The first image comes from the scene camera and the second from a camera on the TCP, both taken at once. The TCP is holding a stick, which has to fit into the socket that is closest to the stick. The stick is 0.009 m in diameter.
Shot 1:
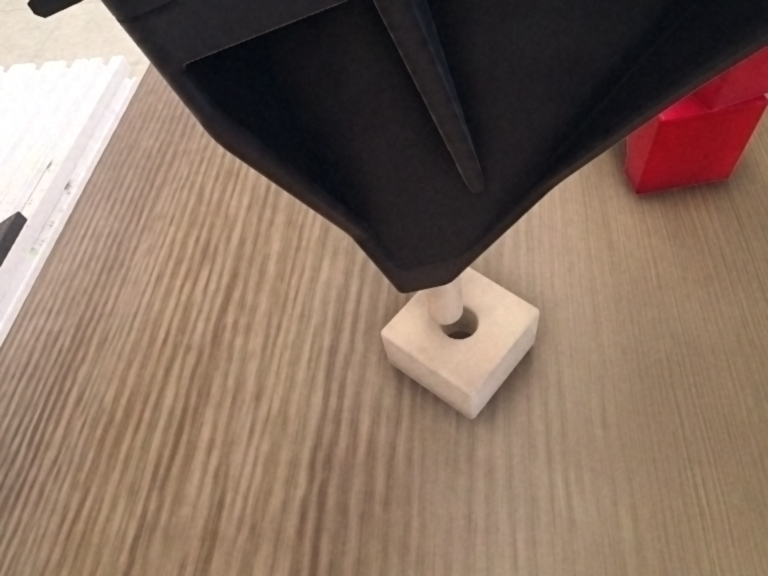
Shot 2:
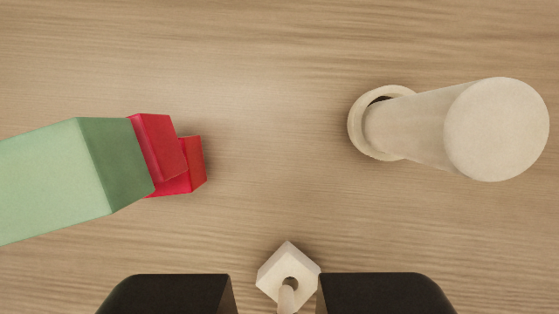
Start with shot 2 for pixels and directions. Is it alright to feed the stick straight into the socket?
Not yet. Shift the stick 2.7 mm right and 3.3 mm closer to the camera. Then guide it straight in.
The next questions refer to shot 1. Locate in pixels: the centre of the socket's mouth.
(459, 321)
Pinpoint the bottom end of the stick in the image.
(444, 310)
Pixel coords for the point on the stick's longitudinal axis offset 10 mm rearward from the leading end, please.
(443, 287)
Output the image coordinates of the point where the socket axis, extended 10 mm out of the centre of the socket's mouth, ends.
(458, 300)
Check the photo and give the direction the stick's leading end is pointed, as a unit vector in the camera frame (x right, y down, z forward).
[0.13, 0.56, 0.82]
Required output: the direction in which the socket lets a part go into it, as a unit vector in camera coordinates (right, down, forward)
[0.14, 0.56, 0.82]
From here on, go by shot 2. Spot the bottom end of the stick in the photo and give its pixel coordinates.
(286, 291)
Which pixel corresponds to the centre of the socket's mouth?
(290, 284)
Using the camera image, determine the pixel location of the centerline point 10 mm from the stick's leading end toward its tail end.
(285, 302)
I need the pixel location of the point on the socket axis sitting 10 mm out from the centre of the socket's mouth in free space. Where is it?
(290, 295)
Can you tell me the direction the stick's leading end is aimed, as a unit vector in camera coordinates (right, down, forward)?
[0.03, -0.12, 0.99]
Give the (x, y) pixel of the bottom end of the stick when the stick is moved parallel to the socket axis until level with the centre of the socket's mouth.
(286, 289)
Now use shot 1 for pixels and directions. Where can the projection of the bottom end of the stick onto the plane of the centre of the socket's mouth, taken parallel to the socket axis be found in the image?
(445, 313)
